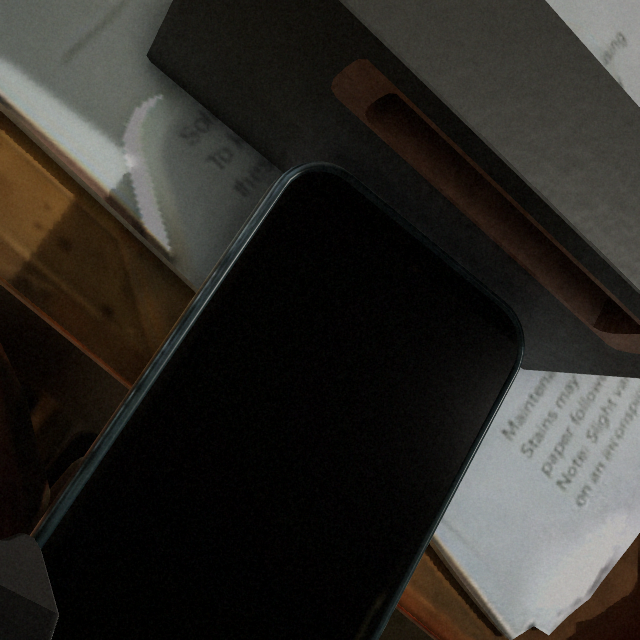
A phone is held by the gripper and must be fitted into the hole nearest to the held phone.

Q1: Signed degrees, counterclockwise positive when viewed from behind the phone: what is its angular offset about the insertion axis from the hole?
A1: +3
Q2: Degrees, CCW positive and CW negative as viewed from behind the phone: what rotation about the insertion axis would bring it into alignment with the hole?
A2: -3°
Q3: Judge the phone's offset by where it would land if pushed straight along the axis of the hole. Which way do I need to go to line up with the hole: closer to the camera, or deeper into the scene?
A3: Closer to the camera.
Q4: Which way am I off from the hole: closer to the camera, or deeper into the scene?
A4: Deeper into the scene.
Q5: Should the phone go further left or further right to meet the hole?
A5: right
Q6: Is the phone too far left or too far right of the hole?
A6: left
